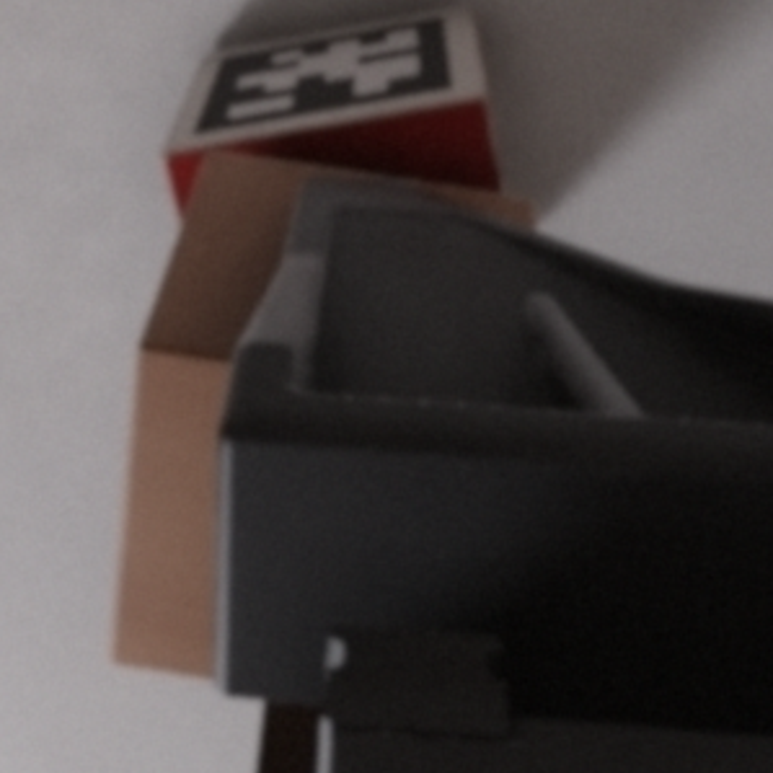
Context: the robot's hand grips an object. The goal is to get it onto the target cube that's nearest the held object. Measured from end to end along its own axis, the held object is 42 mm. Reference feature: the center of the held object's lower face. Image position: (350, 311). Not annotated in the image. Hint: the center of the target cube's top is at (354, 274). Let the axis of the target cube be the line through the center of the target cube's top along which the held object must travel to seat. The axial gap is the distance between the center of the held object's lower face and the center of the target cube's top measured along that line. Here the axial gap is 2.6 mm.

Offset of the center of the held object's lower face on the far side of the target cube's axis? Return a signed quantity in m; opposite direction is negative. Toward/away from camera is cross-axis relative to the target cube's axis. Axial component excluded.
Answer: +0.0037

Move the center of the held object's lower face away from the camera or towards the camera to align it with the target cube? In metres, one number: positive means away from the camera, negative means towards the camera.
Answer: -0.0037

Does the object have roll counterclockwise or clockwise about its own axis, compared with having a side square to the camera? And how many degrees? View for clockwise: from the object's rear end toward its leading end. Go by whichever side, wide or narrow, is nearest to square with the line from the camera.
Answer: 3° clockwise

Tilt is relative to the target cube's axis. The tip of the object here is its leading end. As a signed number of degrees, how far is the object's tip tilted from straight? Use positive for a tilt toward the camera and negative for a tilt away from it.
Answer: +4°

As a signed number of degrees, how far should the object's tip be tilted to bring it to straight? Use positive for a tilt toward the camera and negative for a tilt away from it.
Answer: -4°

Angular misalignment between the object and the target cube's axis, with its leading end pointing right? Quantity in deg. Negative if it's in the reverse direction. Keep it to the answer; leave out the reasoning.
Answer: +2

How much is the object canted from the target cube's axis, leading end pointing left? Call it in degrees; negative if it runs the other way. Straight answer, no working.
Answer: -2

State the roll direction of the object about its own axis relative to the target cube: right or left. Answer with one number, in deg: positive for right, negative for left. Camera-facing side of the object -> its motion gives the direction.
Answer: +20

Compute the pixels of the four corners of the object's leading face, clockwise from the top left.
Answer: (207, 145), (539, 196), (481, 464), (178, 416)

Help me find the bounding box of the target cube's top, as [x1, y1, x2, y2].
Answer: [155, 92, 543, 440]

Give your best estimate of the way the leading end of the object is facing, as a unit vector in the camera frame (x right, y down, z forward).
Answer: [0.08, -0.39, 0.92]

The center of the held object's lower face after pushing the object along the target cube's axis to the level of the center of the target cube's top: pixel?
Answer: (350, 302)

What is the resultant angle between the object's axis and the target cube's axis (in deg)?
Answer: 5
